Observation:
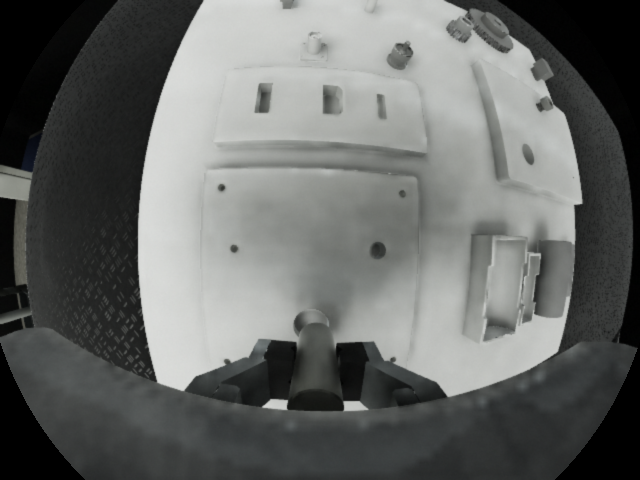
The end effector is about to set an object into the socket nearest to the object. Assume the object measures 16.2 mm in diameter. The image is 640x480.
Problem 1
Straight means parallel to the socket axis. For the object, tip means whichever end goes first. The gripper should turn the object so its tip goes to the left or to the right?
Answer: So the tip goes to the left.
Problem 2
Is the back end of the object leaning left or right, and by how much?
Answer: Left, 4.6°
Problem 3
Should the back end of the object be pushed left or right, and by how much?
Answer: Right, 4.6°
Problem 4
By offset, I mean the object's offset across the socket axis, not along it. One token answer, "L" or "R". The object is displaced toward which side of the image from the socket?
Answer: R
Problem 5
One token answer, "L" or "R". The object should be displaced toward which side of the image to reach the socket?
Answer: L
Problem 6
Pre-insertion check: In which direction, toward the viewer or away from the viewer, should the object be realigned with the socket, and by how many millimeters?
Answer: Toward the viewer, 4 mm
